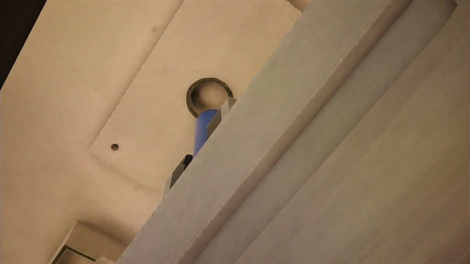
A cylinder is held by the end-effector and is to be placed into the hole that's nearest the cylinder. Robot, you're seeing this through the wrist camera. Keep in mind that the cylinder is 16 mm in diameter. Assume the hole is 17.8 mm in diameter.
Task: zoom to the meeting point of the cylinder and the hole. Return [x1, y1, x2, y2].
[140, 40, 280, 180]
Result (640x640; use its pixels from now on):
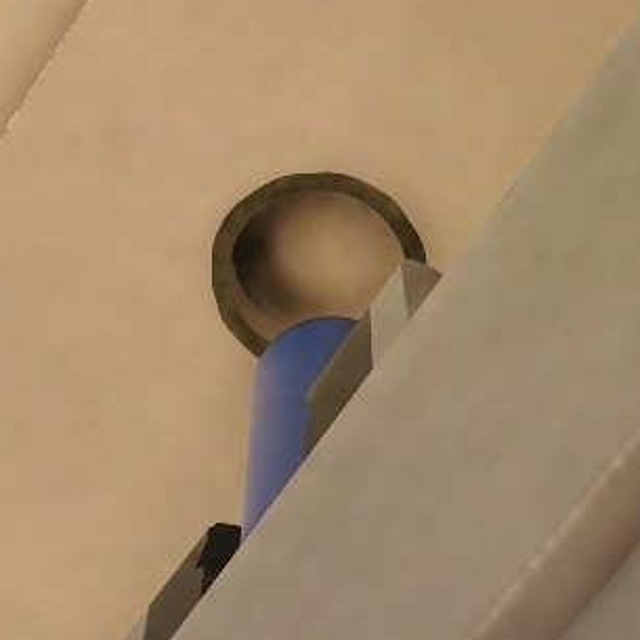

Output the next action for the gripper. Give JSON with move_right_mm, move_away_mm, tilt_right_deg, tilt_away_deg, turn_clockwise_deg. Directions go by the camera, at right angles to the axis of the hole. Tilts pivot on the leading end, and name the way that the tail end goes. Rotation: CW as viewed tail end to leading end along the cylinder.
{"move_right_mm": -1.6, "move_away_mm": -10.0, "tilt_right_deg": -1, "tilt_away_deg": -1, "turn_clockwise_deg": 0}
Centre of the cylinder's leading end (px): (332, 389)
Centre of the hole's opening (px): (317, 275)
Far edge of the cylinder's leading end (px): (331, 461)
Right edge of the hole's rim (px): (407, 277)
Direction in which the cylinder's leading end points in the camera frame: [-0.06, -0.41, 0.91]
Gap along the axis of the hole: 6 mm
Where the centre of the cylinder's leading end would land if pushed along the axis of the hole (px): (332, 368)
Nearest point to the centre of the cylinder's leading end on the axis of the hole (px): (317, 294)
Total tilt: 1 degree
